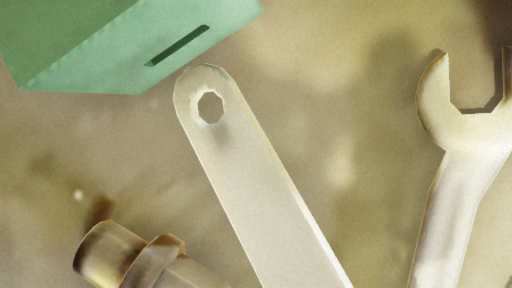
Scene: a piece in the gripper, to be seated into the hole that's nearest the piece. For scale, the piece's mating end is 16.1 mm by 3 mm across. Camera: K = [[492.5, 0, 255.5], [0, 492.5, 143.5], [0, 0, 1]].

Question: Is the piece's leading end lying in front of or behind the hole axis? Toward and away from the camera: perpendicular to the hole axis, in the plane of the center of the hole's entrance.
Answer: In front

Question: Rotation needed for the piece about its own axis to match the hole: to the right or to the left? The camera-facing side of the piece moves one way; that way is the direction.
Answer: Right

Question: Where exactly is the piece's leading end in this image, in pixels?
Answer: (188, 67)

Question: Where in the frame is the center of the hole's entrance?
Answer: (176, 46)

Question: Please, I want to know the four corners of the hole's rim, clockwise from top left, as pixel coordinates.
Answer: (141, 65), (203, 23), (211, 27), (152, 67)

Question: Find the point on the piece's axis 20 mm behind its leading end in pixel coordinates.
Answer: (232, 149)

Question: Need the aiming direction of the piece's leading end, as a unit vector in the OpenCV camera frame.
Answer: [-0.47, -0.88, 0.07]

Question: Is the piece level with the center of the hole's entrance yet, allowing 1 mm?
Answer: No

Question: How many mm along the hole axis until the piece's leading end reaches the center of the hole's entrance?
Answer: 9 mm

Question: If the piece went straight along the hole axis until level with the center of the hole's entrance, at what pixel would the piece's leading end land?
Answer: (168, 30)
